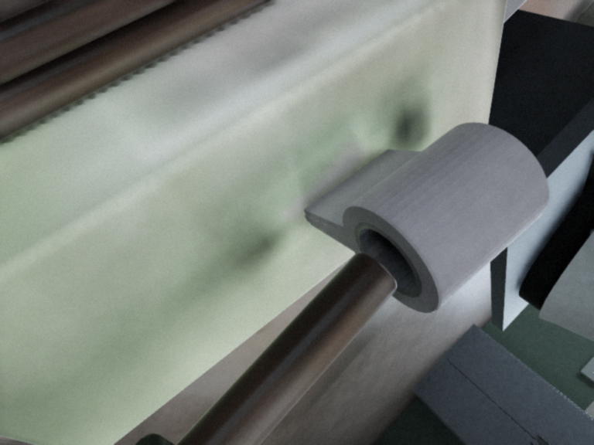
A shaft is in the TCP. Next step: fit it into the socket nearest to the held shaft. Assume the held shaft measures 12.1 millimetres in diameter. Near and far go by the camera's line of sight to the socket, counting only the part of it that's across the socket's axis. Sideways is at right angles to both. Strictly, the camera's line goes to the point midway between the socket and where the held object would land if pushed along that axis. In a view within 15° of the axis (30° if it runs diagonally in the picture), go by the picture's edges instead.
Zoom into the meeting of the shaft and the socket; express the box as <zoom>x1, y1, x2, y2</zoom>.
<zoom>250, 170, 480, 400</zoom>
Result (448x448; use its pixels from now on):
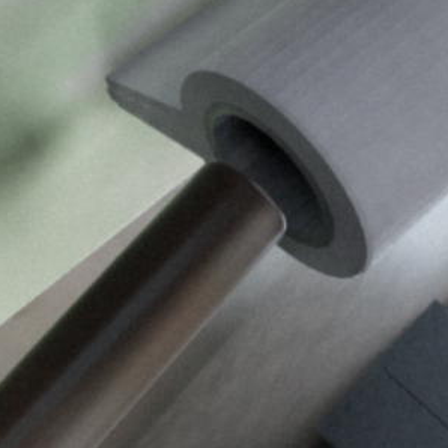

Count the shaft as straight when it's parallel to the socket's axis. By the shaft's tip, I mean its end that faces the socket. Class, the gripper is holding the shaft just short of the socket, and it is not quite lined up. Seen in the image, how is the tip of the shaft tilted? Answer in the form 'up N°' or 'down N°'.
up 8°

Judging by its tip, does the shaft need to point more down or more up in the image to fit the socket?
down

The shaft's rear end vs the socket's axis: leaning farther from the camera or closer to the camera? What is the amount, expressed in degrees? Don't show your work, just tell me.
5° farther

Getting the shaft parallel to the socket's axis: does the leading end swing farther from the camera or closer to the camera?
Farther
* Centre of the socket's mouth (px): x=265, y=175
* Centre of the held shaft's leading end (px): x=248, y=192
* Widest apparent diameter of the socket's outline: 153 px
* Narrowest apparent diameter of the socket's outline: 56 px
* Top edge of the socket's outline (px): x=215, y=118
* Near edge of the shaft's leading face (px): x=261, y=183
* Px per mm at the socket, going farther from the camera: 3.2
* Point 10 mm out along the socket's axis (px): x=202, y=227
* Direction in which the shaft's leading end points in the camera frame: [0.69, -0.69, 0.22]
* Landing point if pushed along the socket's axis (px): x=267, y=177
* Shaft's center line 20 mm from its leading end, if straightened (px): x=116, y=300
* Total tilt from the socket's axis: 9°
